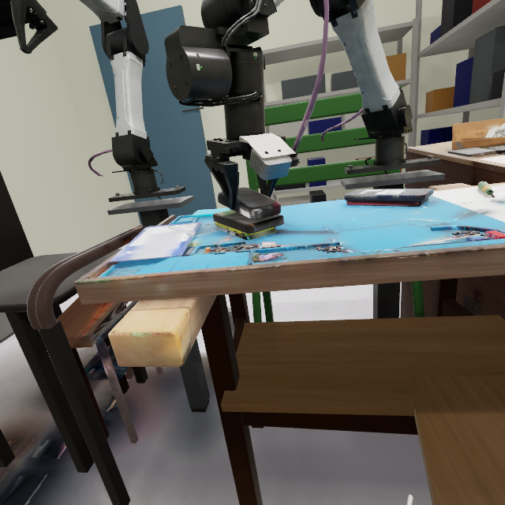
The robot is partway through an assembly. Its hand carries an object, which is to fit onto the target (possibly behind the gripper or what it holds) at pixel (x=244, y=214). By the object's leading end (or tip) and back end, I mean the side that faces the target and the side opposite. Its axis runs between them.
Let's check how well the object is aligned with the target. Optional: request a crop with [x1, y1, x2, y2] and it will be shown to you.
[190, 150, 310, 270]
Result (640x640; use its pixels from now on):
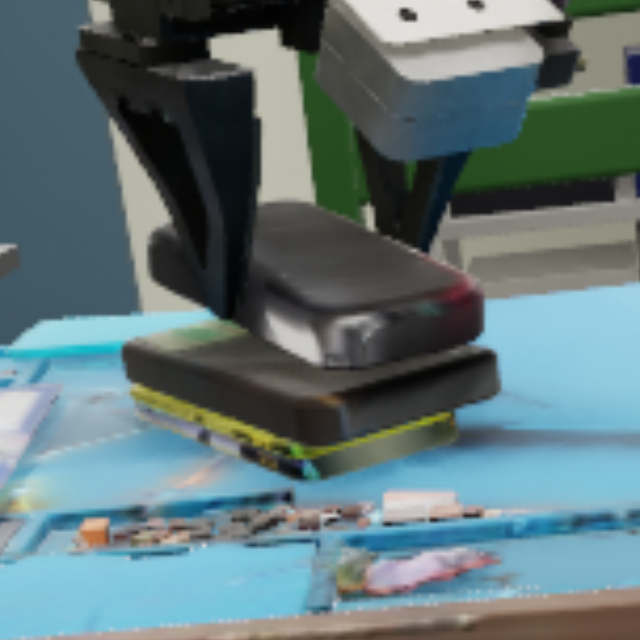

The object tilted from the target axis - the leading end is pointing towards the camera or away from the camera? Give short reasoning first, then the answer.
If it were straight, the object would be seen about 79° from end-on
It's seen about 71° from end-on
Its back end leans 79 - 71 = 8° towards the camera, so its leading end points away from the camera
Answer: Away

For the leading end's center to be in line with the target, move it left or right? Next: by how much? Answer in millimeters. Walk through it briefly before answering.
Leading end at [306, 303], target at [290, 343]
Gap along the axis ≈ 10.7 mm
Pushed straight on, it lands at [311, 338]
Its miss has a component of 21.4 px right
Scale that way ≈ 3.27 px/mm
Offset = 21.4 / 3.27 = 6.5 mm
Answer: Left, 6.5 mm

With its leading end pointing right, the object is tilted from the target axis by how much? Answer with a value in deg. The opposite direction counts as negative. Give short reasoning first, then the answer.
Leading end at [306, 303]
10 mm back along its center line: [305, 272]
If it were straight, that would be at [302, 271]
The difference has a component of 2.9 px right
At about 3.31 px/mm, that's 2.9 / 3.31 = 0.9 mm
Its back end leans asin(0.9 / 10) = 5° that way, so its leading end points left
Answer: -5

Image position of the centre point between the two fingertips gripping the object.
[316, 287]

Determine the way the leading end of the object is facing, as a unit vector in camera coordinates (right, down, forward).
[0.03, 0.89, 0.46]
